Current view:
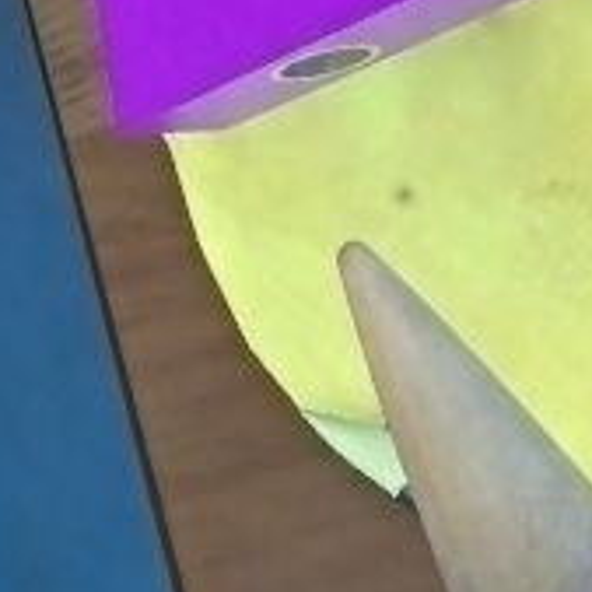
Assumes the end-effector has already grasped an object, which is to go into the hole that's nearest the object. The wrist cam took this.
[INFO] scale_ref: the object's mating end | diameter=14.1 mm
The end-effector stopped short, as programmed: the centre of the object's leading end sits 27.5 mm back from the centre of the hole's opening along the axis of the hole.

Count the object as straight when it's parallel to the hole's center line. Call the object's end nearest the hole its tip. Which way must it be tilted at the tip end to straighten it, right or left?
right
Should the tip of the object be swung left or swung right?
It should be swung right.
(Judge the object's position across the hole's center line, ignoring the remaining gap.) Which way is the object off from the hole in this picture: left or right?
left
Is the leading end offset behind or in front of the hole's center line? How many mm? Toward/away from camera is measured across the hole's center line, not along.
Unclear from this view: somewhere between 10 mm in front and 1 mm behind. A closer look or another angle would help.
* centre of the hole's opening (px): (325, 63)
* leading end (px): (345, 243)
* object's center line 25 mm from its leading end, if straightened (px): (386, 424)
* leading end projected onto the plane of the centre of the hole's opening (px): (305, 64)
